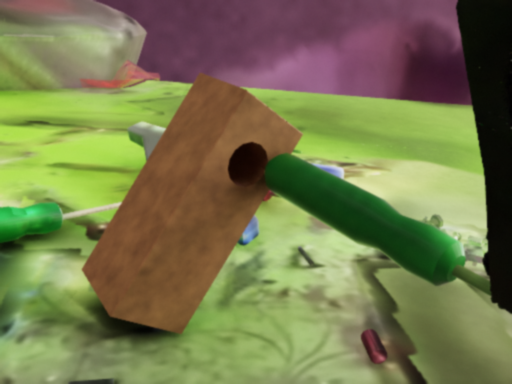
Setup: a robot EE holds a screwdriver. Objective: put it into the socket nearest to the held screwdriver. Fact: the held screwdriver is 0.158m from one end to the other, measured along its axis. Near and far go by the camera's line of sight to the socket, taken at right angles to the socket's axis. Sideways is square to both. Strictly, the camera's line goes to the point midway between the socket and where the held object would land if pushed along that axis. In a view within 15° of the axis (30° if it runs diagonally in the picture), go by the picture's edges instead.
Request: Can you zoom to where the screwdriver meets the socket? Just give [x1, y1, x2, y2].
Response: [170, 60, 360, 250]
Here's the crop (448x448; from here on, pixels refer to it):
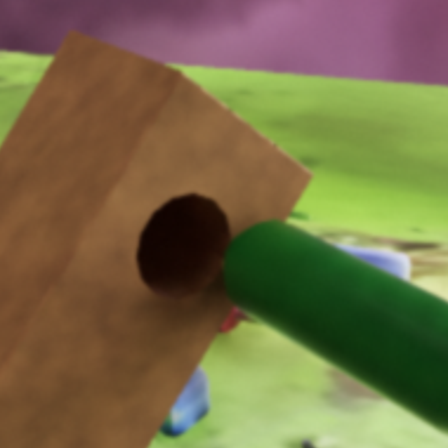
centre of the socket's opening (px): [184, 247]
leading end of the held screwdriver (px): [245, 256]
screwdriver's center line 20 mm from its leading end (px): [321, 297]
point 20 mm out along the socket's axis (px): [256, 288]
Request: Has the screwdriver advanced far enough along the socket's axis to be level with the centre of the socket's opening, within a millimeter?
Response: yes
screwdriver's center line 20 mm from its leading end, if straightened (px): [319, 297]
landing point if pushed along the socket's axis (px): [244, 255]
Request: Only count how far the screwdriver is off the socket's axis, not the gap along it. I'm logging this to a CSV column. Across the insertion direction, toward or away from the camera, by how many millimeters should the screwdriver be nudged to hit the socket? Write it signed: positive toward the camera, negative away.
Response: 12.4
